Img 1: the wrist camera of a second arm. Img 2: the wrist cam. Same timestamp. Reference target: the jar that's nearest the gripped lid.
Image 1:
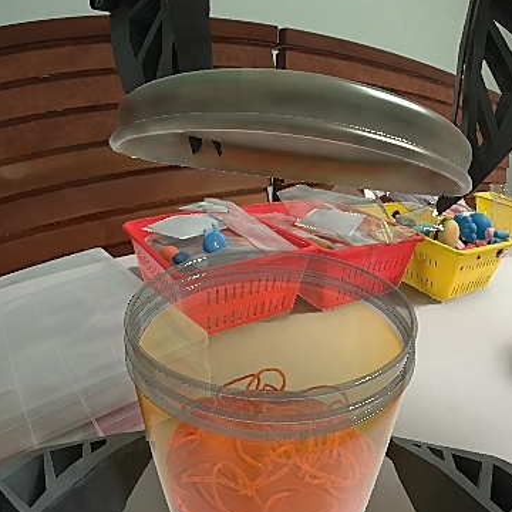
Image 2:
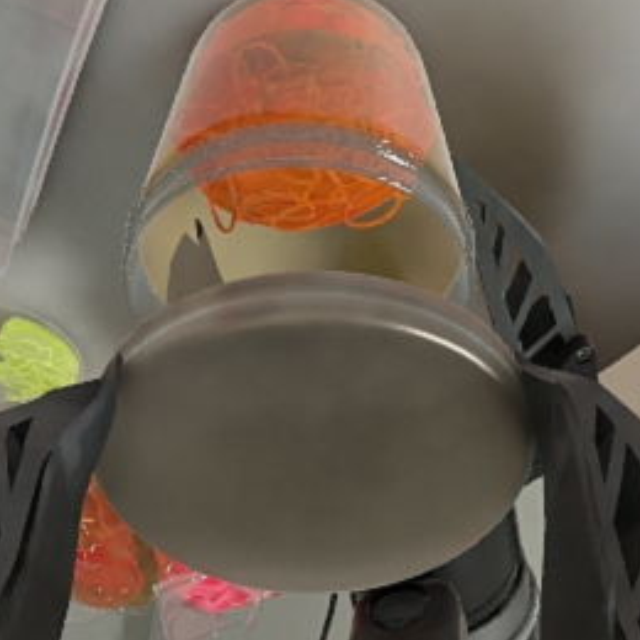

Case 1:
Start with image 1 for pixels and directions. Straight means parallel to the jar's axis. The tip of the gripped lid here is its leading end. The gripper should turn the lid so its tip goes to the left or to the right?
So the tip goes to the right.
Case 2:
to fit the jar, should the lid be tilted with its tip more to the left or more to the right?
right
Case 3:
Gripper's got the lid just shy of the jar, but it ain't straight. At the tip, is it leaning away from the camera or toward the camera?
Toward
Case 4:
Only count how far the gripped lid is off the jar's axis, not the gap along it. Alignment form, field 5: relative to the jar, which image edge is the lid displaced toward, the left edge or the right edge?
Right edge
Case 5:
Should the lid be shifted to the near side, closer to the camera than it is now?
No
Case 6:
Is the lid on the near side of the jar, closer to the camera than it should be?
Yes
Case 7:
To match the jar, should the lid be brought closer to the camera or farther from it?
Farther
